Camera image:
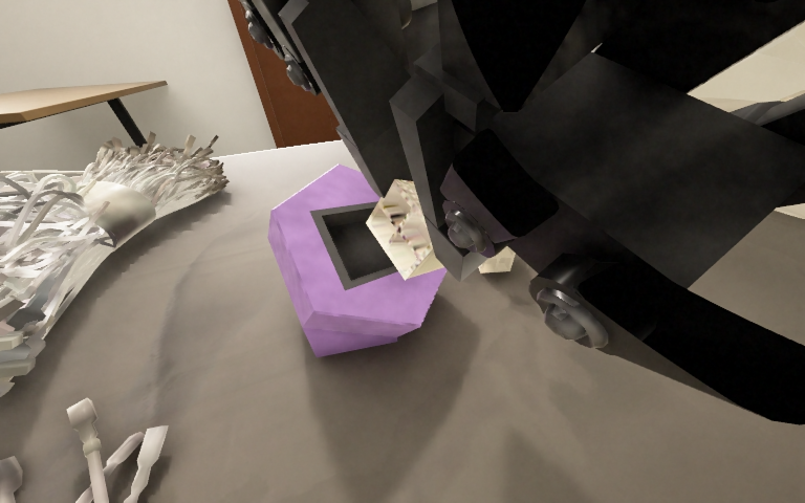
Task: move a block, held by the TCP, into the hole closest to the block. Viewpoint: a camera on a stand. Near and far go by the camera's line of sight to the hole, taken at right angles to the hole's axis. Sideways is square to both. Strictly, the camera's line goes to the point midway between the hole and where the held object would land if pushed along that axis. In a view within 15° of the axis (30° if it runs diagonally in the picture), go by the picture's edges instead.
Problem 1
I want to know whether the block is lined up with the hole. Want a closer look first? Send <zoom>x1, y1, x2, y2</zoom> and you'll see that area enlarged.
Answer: <zoom>250, 130, 520, 400</zoom>
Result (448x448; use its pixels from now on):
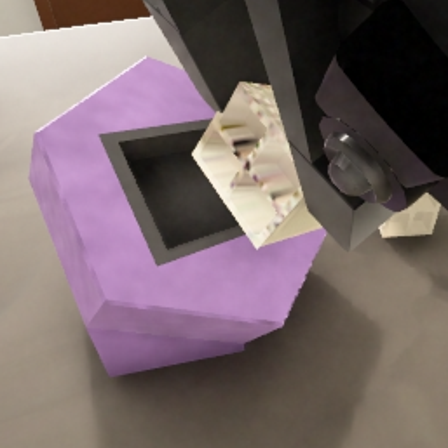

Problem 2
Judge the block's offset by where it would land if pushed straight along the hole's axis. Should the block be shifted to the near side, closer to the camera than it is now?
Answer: No

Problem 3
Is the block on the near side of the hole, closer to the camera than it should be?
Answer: Yes

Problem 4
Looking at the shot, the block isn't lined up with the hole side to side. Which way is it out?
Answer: Right

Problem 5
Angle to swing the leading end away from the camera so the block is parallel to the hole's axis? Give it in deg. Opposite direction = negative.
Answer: 15

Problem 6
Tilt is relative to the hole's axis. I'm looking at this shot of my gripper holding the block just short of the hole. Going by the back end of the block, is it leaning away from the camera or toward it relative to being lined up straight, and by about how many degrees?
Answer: Away from the camera, 15°
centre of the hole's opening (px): (209, 177)
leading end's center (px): (277, 190)
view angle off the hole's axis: 39°
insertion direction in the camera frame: [-0.46, 0.46, 0.76]
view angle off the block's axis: 58°
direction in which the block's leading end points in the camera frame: [-0.50, 0.64, 0.58]
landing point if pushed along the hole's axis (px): (232, 232)
